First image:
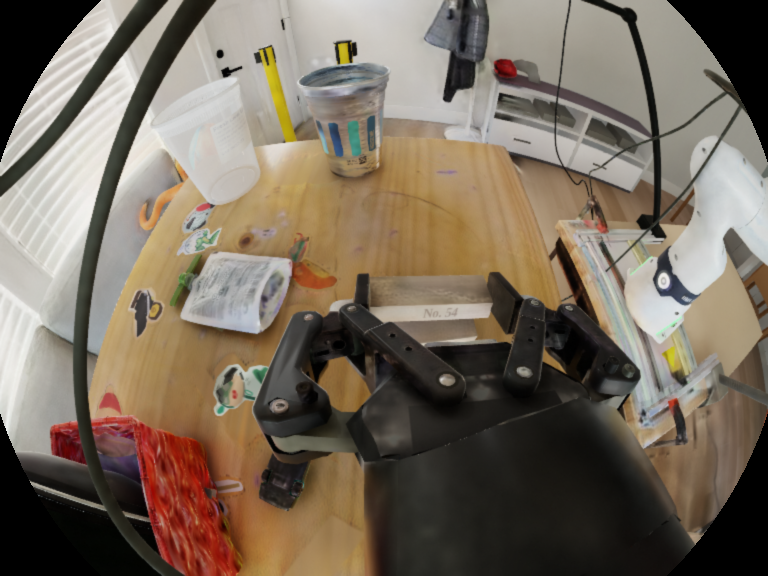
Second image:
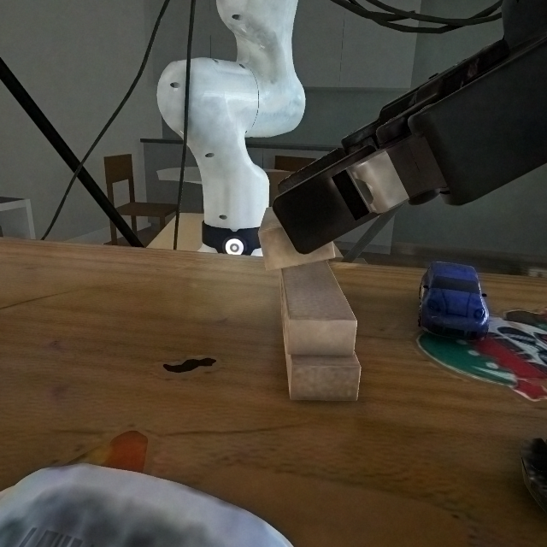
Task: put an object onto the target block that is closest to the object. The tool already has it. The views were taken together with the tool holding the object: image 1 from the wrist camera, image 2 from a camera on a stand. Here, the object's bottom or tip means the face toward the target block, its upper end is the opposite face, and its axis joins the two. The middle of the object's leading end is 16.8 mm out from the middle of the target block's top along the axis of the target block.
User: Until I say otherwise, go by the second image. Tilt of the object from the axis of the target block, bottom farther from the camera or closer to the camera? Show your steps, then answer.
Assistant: If it were straight, the object would be seen about 76° from end-on
It's seen about 79° from end-on
Its upper end leans 79 - 76 = 3° farther from the camera, so its bottom points closer to the camera
Answer: closer

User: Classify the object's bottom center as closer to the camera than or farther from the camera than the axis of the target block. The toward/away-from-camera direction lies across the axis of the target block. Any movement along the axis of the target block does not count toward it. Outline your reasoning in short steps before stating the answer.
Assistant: The second image: bottom at (297, 244), target block at (311, 283)
The first image: bottom at (427, 305), target block at (421, 326)
Let g be the gap along the axis, d the offset away from the second image's camera, and s the offset to the right in the second image
s ≈ -7.4 mm
In the second image it looks 16.8 mm out along the axis: 0.94 g + 0.34 d + 0.01 s = 16.8
In the first image it looks 1.2 mm across the axis (right is positive): 0.97 d + 0.23 s = 1.2
Solving: g = 16.9 mm, d = 3.0 mm
Answer: farther

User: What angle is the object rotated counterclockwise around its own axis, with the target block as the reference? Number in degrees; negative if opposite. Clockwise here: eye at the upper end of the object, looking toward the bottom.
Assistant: -3

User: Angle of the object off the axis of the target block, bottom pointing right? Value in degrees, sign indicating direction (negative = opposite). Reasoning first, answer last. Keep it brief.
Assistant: Bottom at (297, 244)
10 mm back along its center line: (292, 221)
If it were straight, that would be at (298, 221)
The difference has a component of 5.8 px left
At about 2.33 px/mm, that's 5.8 / 2.33 = 2.5 mm
Its upper end leans asin(2.5 / 10) = 14° that way, so its bottom points right
Answer: 14
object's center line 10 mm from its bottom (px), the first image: (429, 294)
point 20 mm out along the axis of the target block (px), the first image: (424, 313)
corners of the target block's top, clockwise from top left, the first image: (363, 315), (470, 303), (478, 336), (366, 350)
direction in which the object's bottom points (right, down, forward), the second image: [0.21, 0.95, 0.25]
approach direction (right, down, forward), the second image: [-0.04, 0.95, 0.32]
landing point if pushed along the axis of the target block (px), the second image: (295, 280)
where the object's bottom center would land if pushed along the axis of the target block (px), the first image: (425, 316)
